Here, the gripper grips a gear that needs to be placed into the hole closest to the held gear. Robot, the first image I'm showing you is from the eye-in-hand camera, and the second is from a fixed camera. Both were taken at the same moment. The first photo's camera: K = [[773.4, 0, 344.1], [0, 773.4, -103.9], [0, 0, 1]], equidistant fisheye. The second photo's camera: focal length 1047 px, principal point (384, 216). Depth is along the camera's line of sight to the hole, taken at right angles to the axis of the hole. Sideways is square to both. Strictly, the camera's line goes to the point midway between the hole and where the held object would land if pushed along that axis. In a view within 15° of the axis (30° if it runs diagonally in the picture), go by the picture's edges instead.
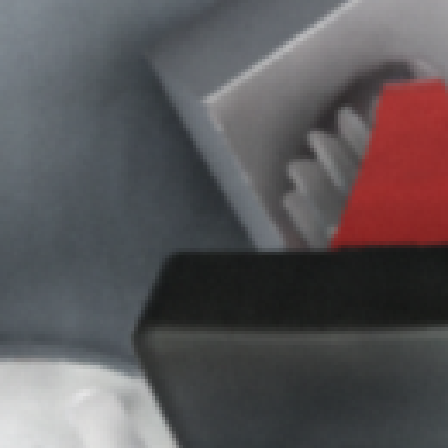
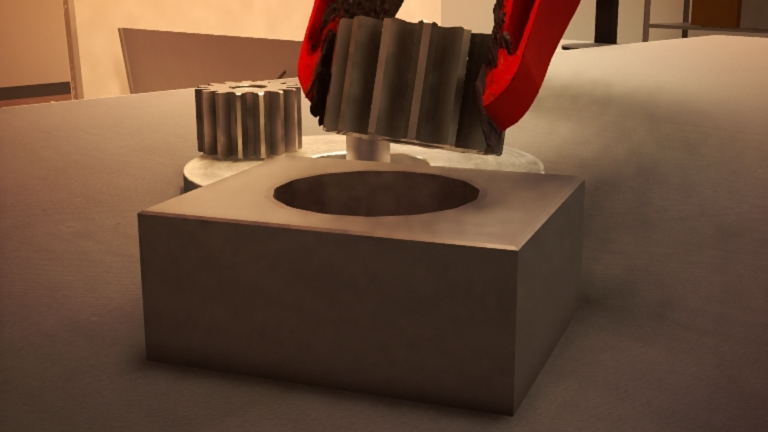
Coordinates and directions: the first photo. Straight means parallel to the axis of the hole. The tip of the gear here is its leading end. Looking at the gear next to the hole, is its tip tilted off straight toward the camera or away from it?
Its tip is tilted off away from the camera.

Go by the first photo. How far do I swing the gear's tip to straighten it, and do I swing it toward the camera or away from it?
9°, toward the camera

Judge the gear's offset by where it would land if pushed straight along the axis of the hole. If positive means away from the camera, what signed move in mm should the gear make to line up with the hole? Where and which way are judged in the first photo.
+8.6 mm

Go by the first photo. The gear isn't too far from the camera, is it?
No, it isn't.

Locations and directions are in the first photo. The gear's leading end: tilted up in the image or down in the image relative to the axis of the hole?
Up

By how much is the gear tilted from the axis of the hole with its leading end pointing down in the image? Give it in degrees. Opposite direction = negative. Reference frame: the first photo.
-11
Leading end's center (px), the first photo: (372, 176)
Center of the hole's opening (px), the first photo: (383, 150)
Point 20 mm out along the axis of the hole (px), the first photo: (437, 184)
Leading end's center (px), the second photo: (411, 143)
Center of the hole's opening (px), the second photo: (376, 191)
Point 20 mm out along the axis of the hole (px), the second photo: (375, 104)
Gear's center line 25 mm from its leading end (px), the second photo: (427, 36)
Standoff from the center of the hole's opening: 0.0098 m
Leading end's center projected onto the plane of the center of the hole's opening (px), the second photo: (411, 184)
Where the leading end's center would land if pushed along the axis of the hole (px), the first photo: (347, 159)

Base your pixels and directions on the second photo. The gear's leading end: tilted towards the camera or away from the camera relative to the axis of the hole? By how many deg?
Towards, 12°

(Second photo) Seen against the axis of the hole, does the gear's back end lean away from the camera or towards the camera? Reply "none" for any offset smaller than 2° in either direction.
Away
